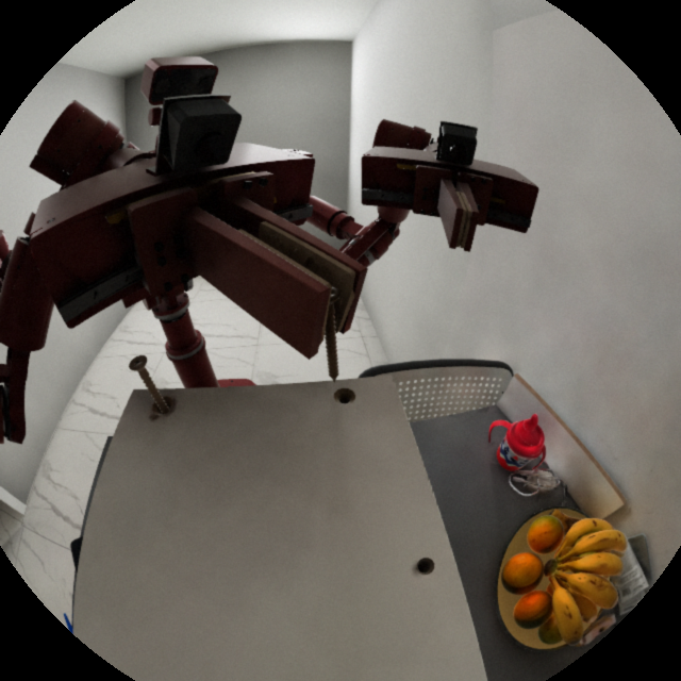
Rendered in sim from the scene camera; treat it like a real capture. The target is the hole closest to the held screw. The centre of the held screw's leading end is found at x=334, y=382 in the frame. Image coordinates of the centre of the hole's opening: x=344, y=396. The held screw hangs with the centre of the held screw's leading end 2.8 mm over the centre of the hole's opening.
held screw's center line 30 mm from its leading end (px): x=328, y=313
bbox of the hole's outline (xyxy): [335, 389, 353, 403]
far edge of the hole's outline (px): x=344, y=389
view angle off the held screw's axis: 40°
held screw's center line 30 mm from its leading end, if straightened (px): x=335, y=309
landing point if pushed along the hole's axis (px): x=334, y=388
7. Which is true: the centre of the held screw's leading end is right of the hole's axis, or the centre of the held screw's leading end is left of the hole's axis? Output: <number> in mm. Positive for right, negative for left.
-3.7
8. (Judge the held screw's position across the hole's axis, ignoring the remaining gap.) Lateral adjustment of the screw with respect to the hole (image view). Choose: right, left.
Right
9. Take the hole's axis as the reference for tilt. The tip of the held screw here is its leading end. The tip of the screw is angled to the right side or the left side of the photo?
It is angled to the right side.
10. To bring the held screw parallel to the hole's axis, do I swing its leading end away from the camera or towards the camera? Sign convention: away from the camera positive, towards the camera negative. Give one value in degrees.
-4
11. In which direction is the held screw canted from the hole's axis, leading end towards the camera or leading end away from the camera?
away
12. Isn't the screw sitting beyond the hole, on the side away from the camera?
Yes
